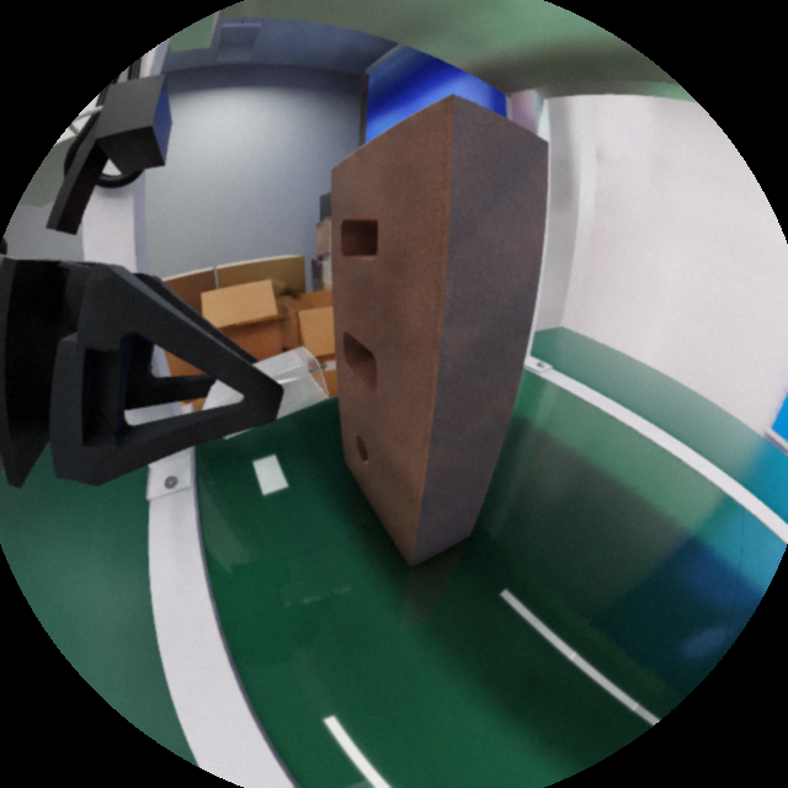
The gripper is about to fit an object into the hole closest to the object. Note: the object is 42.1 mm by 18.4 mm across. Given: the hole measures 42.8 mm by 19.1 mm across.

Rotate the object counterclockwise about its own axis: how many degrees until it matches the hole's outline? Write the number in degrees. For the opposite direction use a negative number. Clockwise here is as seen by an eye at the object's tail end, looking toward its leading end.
-10

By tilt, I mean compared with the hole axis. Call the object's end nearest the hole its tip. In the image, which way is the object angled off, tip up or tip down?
Tip up

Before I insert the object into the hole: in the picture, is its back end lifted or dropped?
Dropped

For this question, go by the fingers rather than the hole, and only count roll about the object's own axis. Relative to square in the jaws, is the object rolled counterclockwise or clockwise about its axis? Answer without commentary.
Counterclockwise

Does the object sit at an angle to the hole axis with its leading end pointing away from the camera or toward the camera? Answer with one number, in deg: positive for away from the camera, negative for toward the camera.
-3

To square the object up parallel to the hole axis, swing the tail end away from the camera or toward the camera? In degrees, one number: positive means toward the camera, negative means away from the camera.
+3
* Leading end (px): (326, 365)
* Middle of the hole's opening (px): (358, 359)
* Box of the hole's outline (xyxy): [343, 332, 376, 391]
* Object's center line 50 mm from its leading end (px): (226, 403)
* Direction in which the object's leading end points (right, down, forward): [0.87, -0.35, 0.34]
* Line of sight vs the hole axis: 71°
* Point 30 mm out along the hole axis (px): (297, 371)
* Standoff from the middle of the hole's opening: 16.0 mm
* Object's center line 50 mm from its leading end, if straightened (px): (220, 388)
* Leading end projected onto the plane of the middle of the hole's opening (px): (358, 359)
